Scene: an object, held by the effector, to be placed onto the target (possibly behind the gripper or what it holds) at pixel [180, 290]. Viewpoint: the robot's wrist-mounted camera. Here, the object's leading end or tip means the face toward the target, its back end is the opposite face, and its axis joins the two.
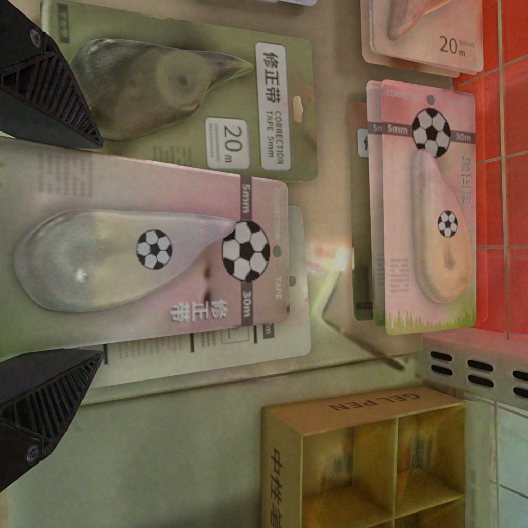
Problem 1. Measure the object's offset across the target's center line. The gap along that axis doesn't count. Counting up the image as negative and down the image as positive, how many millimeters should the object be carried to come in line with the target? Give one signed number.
+22 mm
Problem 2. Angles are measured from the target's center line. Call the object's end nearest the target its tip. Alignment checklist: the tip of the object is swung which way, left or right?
left
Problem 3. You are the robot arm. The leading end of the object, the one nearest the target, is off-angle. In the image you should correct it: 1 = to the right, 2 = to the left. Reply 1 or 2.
1
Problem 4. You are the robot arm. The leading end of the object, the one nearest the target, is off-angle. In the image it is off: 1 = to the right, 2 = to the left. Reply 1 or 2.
2
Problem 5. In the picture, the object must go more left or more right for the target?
More right
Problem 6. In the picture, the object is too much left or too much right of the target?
Too much left
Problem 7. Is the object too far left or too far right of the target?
left
